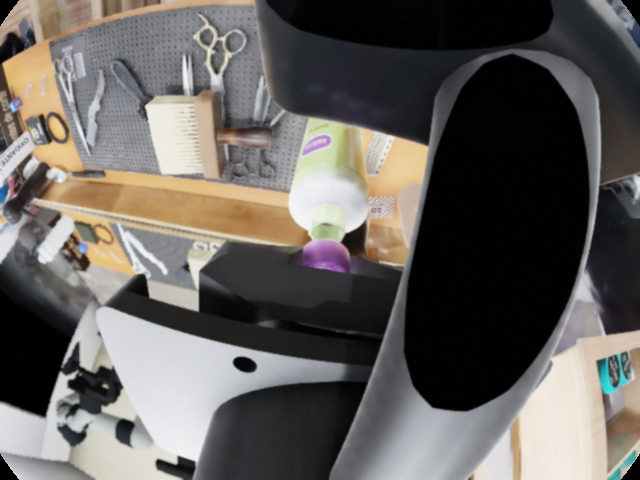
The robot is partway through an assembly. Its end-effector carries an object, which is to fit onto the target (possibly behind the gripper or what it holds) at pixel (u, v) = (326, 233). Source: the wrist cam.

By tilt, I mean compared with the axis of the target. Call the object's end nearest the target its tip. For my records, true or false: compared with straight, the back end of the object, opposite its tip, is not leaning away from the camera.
True

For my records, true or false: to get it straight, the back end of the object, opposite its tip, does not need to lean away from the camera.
False

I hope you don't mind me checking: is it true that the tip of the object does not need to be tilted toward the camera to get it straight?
No
